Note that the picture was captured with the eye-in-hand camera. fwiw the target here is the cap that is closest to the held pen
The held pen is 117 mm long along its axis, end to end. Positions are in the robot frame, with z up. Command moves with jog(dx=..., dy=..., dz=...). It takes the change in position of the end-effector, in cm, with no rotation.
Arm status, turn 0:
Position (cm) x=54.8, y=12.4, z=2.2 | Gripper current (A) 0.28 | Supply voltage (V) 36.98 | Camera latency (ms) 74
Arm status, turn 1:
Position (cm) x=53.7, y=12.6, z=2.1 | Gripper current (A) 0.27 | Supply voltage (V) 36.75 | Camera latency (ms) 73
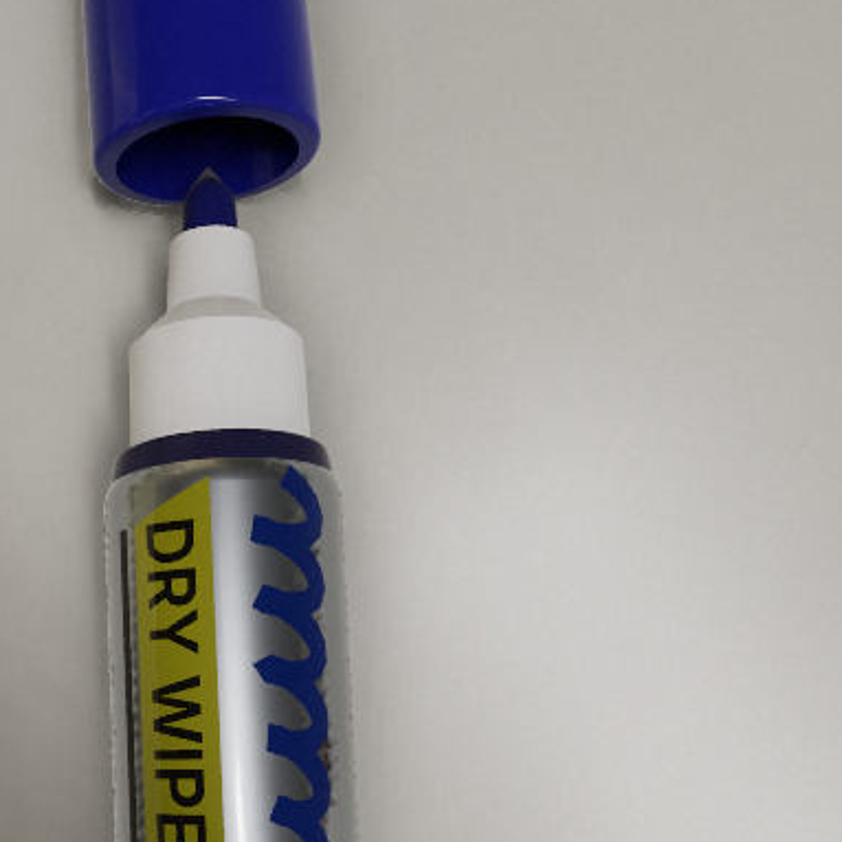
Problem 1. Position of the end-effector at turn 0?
x=54.8, y=12.4, z=2.2
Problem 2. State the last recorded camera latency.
73 ms
